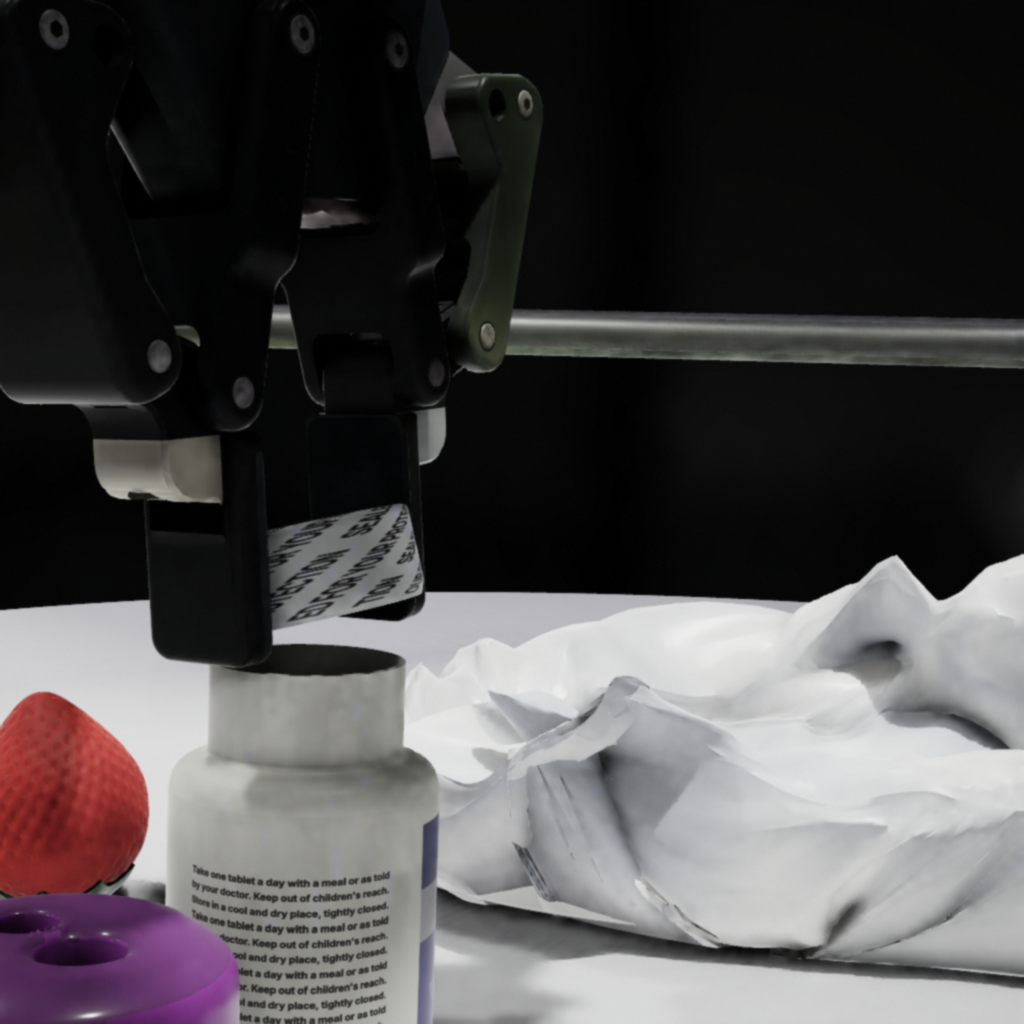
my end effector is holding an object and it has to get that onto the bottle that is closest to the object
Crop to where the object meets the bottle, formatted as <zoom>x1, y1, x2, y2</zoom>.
<zoom>90, 470, 460, 840</zoom>
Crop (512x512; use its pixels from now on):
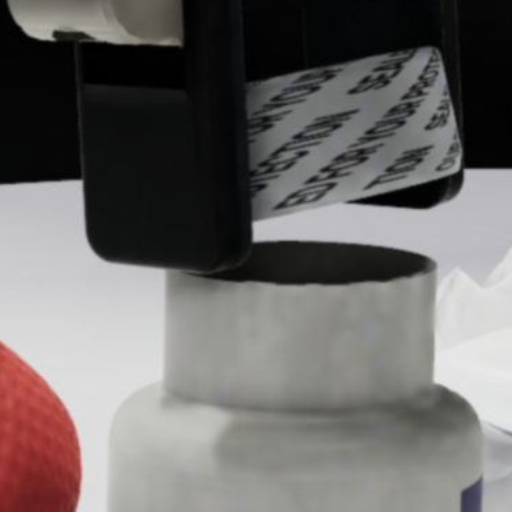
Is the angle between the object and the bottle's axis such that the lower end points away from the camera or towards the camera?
towards
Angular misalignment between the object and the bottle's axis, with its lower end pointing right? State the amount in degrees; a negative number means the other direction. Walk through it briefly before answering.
Lower end at (311, 203)
10 mm back along its center line: (294, 126)
If it were straight, that would be at (313, 124)
The difference has a component of 18.9 px left
At about 7.99 px/mm, that's 18.9 / 7.99 = 2.4 mm
Its tail end leans asin(2.4 / 10) = 14° that way, so its lower end points right
Answer: 14
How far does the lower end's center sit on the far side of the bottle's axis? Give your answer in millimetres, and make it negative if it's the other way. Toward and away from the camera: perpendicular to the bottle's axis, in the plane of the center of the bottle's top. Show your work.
Lower end at (311, 203), bottle at (302, 262)
Gap along the axis ≈ 6.6 mm
Pushed straight on, it lands at (310, 255)
Its miss has a component of 6.8 px away from the camera
Scale that way ≈ 1.31 px/mm
Offset = 6.8 / 1.31 = 5.2 mm
Answer: 5.2
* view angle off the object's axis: 88°
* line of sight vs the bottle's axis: 81°
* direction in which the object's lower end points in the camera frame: [0.21, 0.98, 0.00]
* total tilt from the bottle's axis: 15°
